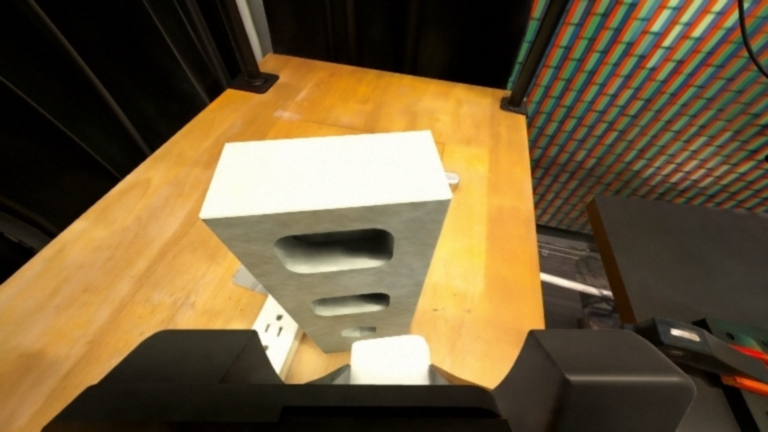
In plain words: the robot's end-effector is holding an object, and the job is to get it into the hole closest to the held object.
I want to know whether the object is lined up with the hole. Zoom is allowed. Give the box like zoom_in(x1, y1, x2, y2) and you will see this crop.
zoom_in(300, 202, 530, 432)
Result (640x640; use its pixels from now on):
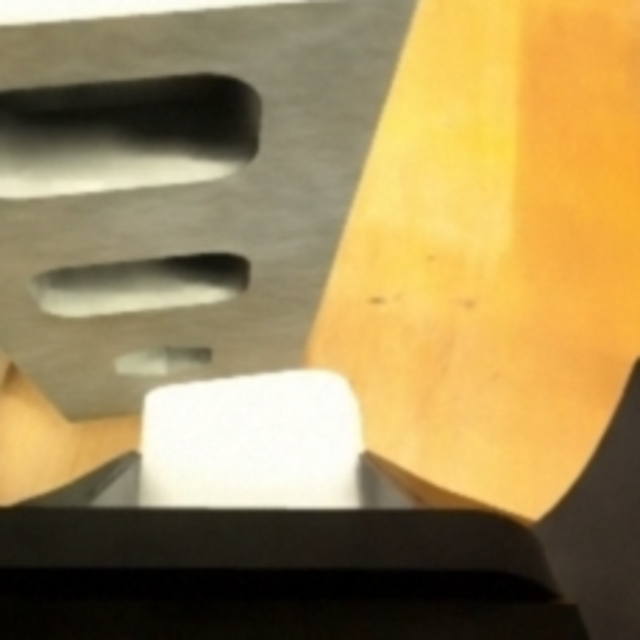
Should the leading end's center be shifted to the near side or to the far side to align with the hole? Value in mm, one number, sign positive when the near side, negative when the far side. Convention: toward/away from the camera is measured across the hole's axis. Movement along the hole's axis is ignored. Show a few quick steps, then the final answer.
Leading end at (252, 403), hole at (142, 286)
Gap along the axis ≈ 25.1 mm
Pushed straight in, it lands at (238, 282)
Its miss has a component of 5.4 px to the far side
Scale that way ≈ 1.5 px/mm
Offset = 5.4 / 1.5 = 3.6 mm
Answer: 3.6
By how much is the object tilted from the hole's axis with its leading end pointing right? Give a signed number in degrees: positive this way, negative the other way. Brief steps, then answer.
Leading end at (252, 403)
10 mm back along its center line: (252, 456)
If it were straight, that would be at (258, 458)
The difference has a component of 6.0 px left
At about 5.09 px/mm, that's 6.0 / 5.09 = 1.2 mm
Its tail end leans asin(1.2 / 10) = 7° that way, so its leading end points right
Answer: 7
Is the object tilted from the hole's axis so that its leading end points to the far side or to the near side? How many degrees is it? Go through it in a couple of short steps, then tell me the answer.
If it were straight, the object would be seen about 80° from end-on
It's seen about 70° from end-on
Its tail end leans 80 - 70 = 10° to the near side, so its leading end points to the far side
Answer: 10 degrees to the far side
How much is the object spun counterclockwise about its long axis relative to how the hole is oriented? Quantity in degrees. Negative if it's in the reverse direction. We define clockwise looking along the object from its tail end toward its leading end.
17
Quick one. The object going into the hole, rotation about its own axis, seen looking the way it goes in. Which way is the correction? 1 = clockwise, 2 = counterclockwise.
1
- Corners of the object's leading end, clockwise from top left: (131, 389), (339, 364), (365, 416), (178, 436)
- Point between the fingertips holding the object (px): (243, 470)
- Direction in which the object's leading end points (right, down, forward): [0.01, -0.69, 0.72]
